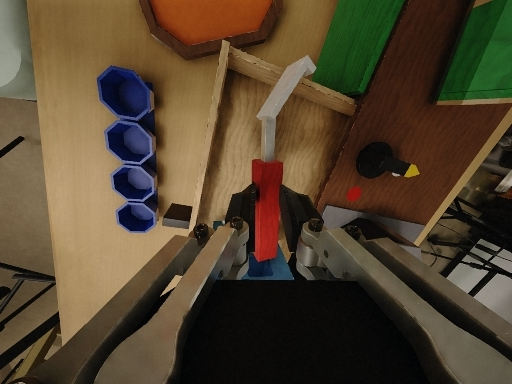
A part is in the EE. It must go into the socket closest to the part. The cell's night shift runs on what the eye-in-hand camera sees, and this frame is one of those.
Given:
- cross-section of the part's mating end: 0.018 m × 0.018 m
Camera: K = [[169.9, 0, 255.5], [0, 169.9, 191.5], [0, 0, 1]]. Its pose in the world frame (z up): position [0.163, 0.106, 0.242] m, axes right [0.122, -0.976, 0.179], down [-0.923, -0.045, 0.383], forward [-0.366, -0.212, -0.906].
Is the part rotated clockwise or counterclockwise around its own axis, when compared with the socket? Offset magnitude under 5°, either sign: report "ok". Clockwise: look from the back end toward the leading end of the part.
Counterclockwise
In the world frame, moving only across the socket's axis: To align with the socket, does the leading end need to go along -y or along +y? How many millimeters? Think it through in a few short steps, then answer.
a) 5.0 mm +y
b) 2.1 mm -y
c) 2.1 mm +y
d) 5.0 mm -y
Move right ≈ -2.2 mm, along [0.00, -0.94, 0.33]
Move farther from the camera ≈ -8.8 mm, along [0.00, -0.33, -0.94]
y: -2.2 × -0.94 + -8.8 × -0.33 = 5.0 mm
Answer: a
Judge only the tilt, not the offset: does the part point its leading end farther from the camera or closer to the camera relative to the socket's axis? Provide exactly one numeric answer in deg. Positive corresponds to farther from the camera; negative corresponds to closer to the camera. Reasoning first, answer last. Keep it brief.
Leading end at (263, 253)
50 mm back along its center line: (265, 201)
If it were straight, that would be at (272, 202)
The difference has a component of 0.5 px closer to the camera
At about 0.53 px/mm, that's 0.5 / 0.53 = 0.9 mm
Its back end leans asin(0.9 / 50) = 1° that way, so its leading end points farther from the camera
Answer: 1
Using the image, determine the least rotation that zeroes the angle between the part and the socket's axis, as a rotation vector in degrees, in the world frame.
[0, -1, -6]
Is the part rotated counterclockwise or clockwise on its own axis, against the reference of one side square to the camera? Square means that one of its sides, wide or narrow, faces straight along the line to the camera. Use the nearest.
Counterclockwise
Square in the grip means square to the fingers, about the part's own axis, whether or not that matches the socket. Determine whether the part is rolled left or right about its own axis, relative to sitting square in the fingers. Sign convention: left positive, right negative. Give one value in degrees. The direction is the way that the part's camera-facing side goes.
-21
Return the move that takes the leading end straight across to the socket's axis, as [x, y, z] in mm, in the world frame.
[0.0, 5.0, 7.6]
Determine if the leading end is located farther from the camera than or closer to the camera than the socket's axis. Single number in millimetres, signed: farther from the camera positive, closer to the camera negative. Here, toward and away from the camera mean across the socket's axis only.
8.8
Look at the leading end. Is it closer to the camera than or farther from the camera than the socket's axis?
Farther
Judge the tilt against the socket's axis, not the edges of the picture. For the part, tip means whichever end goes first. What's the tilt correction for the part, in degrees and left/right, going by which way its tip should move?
6° left
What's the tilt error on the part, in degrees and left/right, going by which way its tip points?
6° right
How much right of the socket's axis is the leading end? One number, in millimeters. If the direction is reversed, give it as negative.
2.2
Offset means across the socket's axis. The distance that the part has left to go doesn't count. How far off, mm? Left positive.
-2.2 mm
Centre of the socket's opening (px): (258, 266)
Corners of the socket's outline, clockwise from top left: (245, 257), (268, 256), (274, 276), (248, 277)
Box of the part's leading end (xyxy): [250, 244, 277, 263]
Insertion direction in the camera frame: [-0.12, 0.92, 0.37]
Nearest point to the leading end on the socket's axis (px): (259, 260)
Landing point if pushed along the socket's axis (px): (262, 259)
